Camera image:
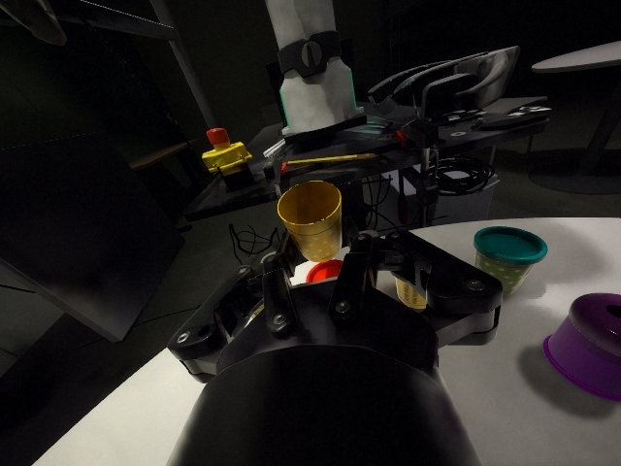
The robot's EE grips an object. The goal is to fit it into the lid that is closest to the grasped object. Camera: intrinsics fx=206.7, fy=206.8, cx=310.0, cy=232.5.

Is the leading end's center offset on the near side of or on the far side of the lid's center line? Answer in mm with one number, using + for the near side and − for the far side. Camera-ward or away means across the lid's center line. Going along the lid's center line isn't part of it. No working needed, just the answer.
-0.6
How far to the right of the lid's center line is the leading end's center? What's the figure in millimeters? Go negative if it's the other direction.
-0.4
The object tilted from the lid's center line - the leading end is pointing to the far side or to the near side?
far side
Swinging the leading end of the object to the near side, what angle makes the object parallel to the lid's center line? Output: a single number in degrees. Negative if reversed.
15.2
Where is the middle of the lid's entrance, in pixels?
(330, 276)
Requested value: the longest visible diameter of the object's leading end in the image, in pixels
41
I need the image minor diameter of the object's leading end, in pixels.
32
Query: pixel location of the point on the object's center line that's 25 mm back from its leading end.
(316, 228)
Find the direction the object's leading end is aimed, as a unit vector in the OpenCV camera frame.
[0.20, 0.63, 0.75]
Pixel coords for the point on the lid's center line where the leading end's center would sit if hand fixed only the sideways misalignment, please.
(321, 246)
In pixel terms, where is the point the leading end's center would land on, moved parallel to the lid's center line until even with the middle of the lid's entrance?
(329, 276)
